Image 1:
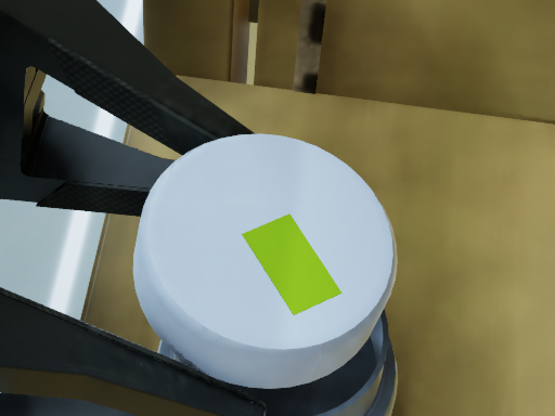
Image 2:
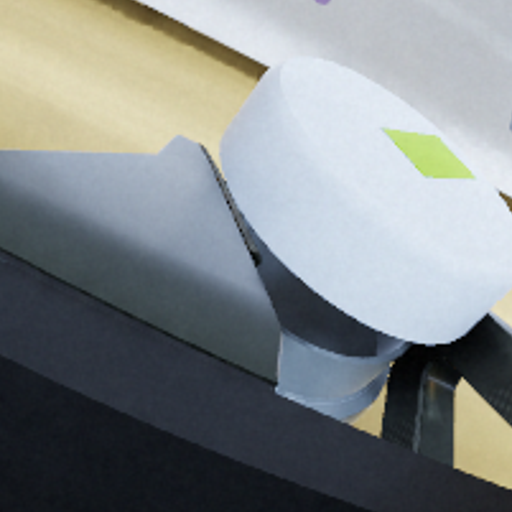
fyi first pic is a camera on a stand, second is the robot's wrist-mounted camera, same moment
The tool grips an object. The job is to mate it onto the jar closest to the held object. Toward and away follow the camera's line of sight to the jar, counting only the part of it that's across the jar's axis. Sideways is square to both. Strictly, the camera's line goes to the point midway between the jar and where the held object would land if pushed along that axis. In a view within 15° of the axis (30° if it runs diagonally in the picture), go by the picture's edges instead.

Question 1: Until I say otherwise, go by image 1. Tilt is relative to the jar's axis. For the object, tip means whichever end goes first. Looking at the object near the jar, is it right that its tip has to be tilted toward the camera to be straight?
Yes
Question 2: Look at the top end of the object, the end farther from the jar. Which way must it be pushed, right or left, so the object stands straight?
Left
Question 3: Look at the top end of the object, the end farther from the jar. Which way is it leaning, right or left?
Right
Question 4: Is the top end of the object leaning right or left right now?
Right
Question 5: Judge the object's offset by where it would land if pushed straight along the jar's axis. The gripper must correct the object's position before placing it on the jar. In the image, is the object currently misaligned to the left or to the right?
To the left
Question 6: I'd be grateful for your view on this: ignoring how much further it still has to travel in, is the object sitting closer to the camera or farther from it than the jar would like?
farther
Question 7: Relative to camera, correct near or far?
Near
